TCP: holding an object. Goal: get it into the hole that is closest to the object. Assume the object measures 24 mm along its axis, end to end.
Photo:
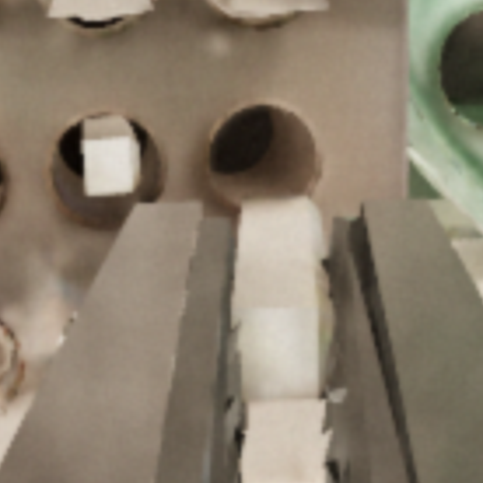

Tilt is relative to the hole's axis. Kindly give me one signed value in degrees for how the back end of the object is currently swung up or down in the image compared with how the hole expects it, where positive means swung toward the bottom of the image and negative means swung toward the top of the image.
+6°
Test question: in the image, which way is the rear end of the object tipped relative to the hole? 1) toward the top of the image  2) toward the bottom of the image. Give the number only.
2
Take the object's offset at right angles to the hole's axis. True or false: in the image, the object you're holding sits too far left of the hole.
True
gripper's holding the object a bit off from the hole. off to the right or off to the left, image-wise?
to the left
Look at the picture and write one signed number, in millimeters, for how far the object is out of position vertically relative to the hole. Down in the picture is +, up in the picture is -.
+1.8 mm
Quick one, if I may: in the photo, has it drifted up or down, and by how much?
Down, 1.8 mm
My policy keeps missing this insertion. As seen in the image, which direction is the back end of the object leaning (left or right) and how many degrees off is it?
Left, 10 degrees
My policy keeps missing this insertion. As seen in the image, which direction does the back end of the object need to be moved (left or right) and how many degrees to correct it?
Right, 10 degrees
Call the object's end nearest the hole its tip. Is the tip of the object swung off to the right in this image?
Yes.
